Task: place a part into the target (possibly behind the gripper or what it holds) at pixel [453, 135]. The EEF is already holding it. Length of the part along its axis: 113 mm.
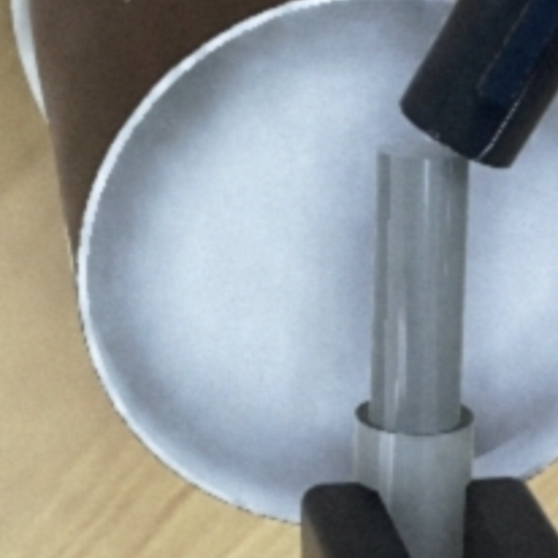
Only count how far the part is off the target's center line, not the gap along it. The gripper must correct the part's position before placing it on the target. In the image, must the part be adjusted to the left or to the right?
To the right
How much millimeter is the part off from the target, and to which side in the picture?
1.8 mm to the left
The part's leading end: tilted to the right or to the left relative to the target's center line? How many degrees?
left, 28°
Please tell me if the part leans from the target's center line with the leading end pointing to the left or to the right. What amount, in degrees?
left, 28°
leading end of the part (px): (423, 149)
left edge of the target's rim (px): (406, 107)
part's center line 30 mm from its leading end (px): (413, 446)
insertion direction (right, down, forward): [0.46, -0.82, -0.34]
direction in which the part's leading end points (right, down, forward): [0.01, -0.97, -0.25]
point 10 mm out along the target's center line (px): (401, 222)
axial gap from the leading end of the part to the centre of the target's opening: 2.6 mm
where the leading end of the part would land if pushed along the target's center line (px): (436, 126)
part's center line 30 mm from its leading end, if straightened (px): (275, 399)
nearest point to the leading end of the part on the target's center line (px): (439, 158)
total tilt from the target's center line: 28°
